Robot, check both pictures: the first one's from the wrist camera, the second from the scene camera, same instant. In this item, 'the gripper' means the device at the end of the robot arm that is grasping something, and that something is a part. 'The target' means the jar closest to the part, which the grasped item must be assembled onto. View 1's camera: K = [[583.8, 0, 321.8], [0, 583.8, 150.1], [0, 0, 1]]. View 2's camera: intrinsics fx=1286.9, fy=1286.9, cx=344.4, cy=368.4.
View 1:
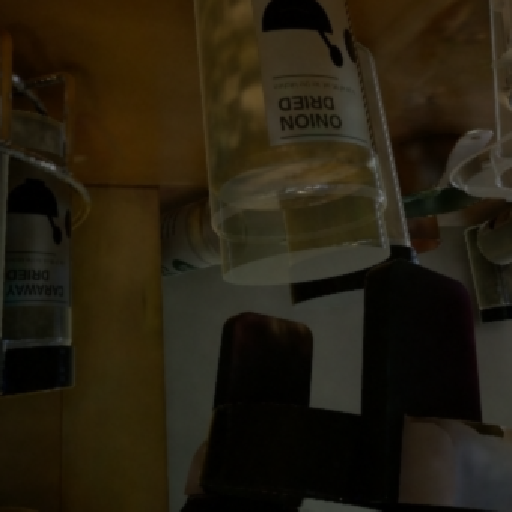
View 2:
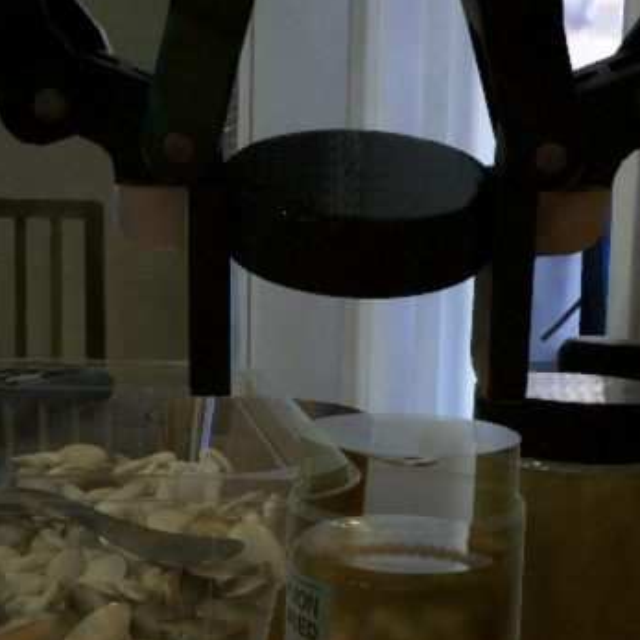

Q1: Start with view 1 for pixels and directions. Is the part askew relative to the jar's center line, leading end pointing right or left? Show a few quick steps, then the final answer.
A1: Leading end at [328, 430]
10 mm back along its center line: [321, 490]
If it were straight, that would be at [336, 490]
The difference has a component of 15.0 px left
At about 5.49 px/mm, that's 15.0 / 5.49 = 2.7 mm
Its rear end leans asin(2.7 / 10) = 16° that way, so its leading end points right
Final answer: right

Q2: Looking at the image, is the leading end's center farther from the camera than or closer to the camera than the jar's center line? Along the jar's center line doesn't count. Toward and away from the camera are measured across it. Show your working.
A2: View 1: leading end at [328, 430], jar at [307, 268]
View 2: leading end at [356, 242], jar at [409, 431]
Let g be the gap along the axis, d the offset away from view 1's camera, and s the offset to the right in view 1
s ≈ -0.2 mm
In view 1 it looks 30.6 mm out along the axis: 0.99 g + 0.17 d = 30.6
In view 2 it looks -10.3 mm across the axis (right is positive): 0.73 d - 0.69 s = -10.3
Solving: g = 33.4 mm, d = -14.3 mm
Final answer: closer

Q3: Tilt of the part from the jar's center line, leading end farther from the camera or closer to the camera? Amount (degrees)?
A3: 13° farther

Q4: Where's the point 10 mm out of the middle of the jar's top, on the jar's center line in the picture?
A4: [313, 312]

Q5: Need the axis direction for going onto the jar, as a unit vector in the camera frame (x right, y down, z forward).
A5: [-0.14, -0.92, 0.35]

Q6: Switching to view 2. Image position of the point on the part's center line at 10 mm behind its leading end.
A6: [359, 185]

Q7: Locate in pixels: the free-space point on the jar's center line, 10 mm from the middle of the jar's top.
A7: [412, 375]

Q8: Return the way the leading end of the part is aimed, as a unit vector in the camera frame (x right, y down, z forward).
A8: [-0.05, 0.88, 0.48]

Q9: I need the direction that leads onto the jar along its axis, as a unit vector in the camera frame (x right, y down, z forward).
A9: [-0.04, 0.99, 0.14]

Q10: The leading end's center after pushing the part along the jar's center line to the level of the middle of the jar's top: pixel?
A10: [348, 439]

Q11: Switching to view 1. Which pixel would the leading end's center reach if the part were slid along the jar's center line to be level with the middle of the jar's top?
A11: [305, 256]
